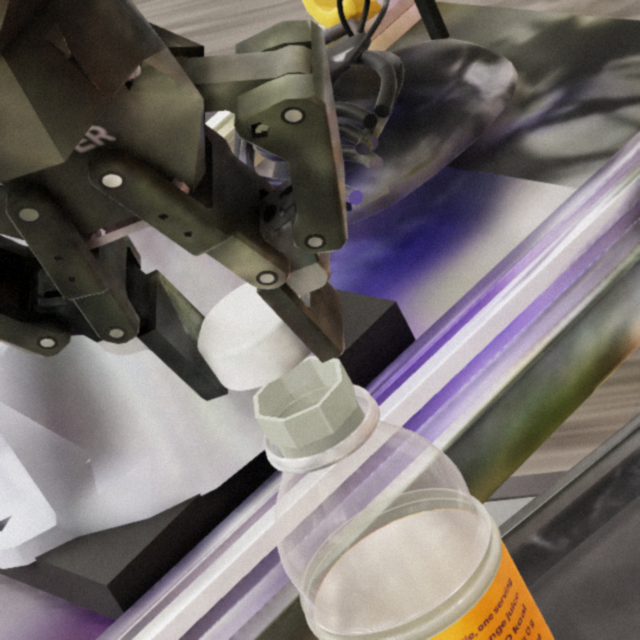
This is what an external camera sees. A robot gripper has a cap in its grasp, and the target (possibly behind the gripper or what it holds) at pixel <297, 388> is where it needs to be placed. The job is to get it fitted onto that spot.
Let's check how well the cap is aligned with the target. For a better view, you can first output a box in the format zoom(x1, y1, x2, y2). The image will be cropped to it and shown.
zoom(190, 250, 390, 450)
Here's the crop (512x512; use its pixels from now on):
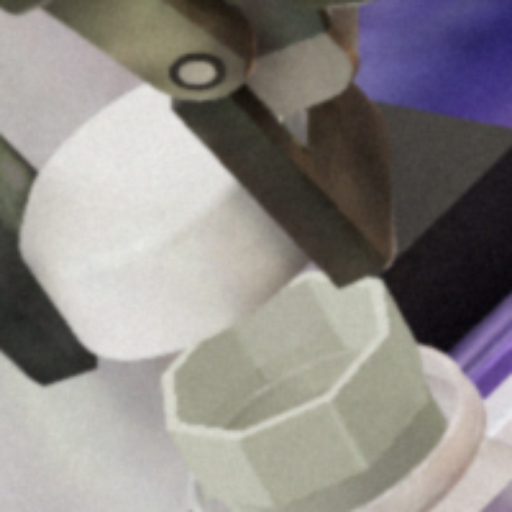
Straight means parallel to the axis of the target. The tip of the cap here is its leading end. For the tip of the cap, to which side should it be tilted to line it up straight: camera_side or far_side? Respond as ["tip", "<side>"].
["tip", "far_side"]
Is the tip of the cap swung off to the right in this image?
Yes.
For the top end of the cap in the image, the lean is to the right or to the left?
left
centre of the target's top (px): (274, 354)
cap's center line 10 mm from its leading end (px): (164, 183)
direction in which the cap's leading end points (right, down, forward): [0.49, 0.74, 0.46]
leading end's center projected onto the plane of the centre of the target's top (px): (272, 362)
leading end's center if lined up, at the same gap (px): (212, 243)
